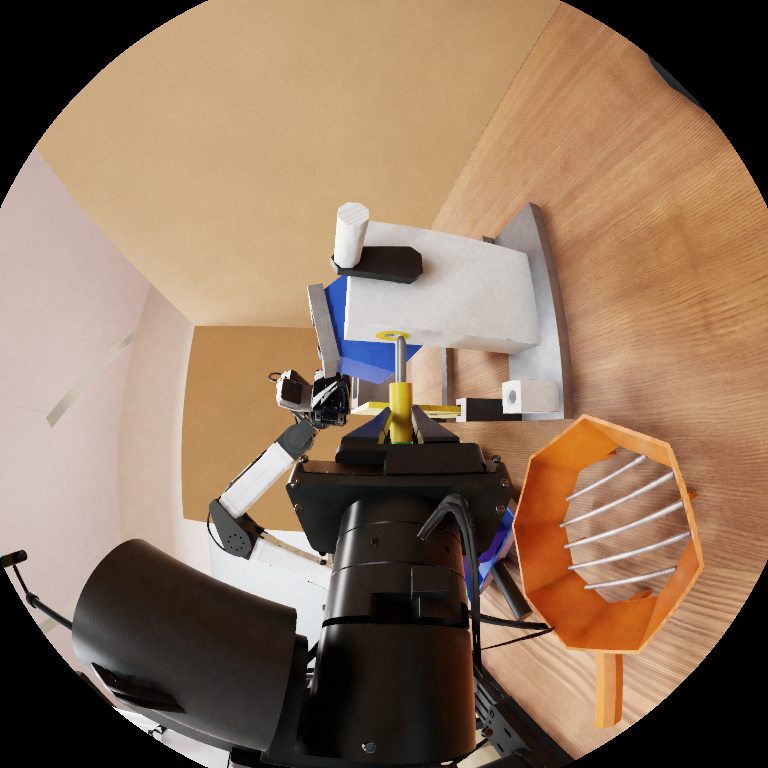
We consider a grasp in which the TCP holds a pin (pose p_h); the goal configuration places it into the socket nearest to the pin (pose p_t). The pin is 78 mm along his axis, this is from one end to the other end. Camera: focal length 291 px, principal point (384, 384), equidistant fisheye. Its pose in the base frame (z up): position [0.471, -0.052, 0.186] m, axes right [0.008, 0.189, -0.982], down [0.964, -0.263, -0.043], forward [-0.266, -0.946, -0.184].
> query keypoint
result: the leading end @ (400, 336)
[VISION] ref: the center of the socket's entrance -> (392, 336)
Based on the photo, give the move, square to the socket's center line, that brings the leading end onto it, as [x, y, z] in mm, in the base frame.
[-0.4, -3.2, 5.5]

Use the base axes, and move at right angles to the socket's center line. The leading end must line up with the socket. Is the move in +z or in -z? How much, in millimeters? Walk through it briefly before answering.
Move right ≈ -6.1 mm, along [0.03, 0.23, -0.97]
Move away from the camera ≈ 1.9 mm, along [-0.13, -0.97, -0.23]
z: -6.1 × -0.97 + 1.9 × -0.23 = 5.5 mm
=> +z, 5.5 mm

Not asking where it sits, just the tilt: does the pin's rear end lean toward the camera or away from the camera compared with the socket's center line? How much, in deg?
Toward, 1°

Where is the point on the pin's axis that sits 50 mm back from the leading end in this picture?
(401, 402)

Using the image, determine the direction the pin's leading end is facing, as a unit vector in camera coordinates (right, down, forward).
[0.01, -0.99, 0.15]

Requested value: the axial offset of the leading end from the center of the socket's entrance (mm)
0.8 mm

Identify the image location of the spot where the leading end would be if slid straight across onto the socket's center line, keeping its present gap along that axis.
(392, 337)

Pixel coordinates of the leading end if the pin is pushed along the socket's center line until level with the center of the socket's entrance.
(400, 335)

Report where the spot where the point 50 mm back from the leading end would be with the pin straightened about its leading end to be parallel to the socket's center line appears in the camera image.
(400, 402)
